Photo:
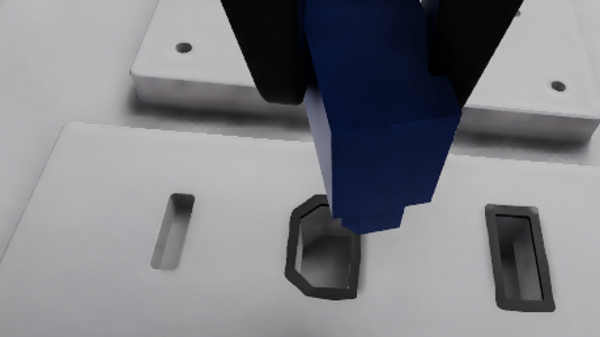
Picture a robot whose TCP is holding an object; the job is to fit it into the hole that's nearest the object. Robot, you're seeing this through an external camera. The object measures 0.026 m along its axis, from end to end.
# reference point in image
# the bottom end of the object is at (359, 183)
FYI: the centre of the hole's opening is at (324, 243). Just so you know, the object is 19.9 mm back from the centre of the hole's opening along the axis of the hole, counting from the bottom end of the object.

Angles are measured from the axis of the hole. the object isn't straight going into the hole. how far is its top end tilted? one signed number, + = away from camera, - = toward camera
-8°
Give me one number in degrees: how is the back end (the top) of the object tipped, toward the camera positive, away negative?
+8°
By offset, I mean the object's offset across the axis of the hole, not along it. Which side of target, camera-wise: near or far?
Near.
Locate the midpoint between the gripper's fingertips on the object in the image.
(372, 99)
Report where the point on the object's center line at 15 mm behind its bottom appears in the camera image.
(365, 113)
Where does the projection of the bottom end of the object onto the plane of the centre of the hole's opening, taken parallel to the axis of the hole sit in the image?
(353, 254)
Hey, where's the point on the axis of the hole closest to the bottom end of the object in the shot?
(323, 170)
